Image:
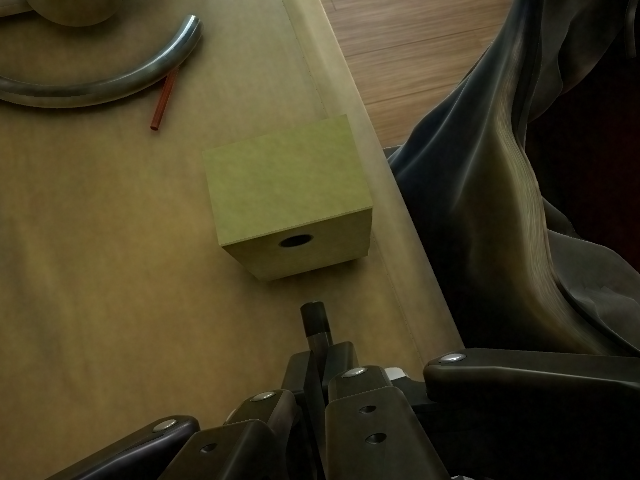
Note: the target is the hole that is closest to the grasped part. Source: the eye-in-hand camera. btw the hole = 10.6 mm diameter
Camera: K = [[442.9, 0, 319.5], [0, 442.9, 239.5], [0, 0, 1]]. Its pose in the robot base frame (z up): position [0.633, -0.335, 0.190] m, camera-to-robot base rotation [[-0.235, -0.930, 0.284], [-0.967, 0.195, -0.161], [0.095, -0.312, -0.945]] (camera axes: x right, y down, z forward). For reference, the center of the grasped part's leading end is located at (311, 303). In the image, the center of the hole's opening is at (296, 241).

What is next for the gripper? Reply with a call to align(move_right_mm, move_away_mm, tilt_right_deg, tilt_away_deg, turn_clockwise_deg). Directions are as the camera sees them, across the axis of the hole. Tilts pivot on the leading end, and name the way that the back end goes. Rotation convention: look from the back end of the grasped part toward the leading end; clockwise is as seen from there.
align(-0.1, -0.4, 0, 2, 0)
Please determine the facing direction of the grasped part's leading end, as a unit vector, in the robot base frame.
[1.00, 0.00, -0.04]
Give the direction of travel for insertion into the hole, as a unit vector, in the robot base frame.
[1.00, 0.00, 0.00]
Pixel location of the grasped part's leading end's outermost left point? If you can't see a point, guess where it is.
(298, 306)
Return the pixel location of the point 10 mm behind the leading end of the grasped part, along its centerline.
(318, 334)
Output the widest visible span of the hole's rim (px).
32
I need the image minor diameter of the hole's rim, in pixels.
9
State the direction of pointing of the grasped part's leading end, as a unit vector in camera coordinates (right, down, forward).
[-0.24, -0.92, 0.32]
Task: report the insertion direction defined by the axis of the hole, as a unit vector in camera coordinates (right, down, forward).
[-0.23, -0.93, 0.28]
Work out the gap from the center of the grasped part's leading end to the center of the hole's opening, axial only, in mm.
21.1
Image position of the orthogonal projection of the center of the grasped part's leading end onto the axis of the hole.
(310, 303)
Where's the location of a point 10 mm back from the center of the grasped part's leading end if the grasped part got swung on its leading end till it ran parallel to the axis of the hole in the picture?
(318, 334)
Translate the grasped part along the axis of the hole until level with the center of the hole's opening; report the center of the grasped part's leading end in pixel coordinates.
(296, 241)
